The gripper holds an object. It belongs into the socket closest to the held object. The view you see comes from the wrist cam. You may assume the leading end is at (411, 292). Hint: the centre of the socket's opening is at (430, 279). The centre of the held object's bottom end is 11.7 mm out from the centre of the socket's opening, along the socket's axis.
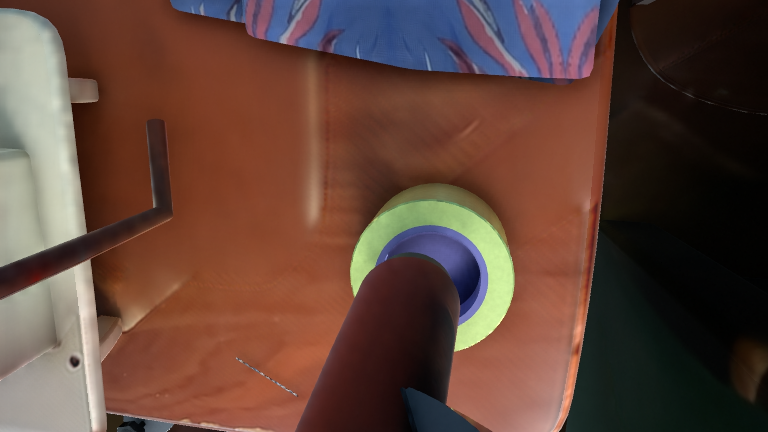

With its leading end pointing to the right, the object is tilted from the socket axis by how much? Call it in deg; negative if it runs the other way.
0
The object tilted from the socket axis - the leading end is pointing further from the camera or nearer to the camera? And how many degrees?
Further, 1°
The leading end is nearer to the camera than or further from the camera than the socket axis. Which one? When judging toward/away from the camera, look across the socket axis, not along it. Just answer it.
Further
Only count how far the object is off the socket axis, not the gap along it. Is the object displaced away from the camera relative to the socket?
Yes
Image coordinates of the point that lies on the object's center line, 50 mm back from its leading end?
(391, 358)
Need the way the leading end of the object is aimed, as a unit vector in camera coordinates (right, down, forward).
[0.17, -0.21, 0.96]
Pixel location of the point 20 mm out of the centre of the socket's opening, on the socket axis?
(425, 300)
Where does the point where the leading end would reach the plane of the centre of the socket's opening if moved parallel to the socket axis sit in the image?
(415, 281)
